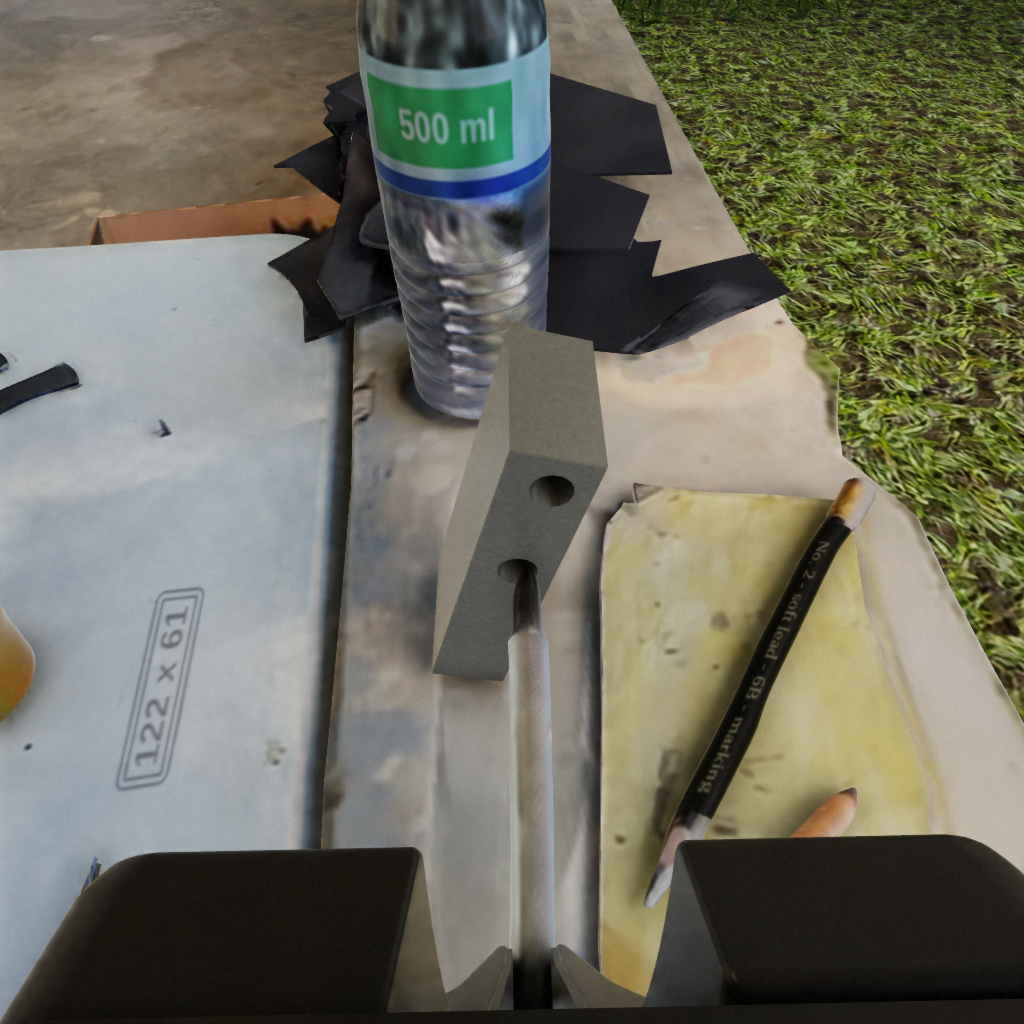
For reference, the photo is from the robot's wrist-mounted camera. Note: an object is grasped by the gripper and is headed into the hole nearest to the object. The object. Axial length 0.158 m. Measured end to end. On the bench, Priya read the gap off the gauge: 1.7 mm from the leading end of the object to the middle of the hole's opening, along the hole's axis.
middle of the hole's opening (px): (517, 571)
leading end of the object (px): (527, 571)
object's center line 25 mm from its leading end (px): (528, 649)
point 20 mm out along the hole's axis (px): (518, 634)
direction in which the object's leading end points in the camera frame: [0.01, -0.71, 0.70]
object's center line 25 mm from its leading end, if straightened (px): (530, 653)
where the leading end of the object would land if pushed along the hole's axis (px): (527, 566)
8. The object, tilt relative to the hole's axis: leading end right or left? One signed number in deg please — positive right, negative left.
1
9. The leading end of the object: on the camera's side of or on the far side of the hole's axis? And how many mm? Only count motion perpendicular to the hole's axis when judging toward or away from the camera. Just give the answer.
2.1 mm to the camera's side
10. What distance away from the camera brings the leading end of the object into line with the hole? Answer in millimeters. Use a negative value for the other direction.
2.1
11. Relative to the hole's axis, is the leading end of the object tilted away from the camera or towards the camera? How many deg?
4 deg away
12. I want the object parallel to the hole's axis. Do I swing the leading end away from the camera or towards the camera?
towards
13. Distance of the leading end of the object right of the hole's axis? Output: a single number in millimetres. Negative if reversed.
2.9
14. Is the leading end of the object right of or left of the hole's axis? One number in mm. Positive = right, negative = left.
2.9
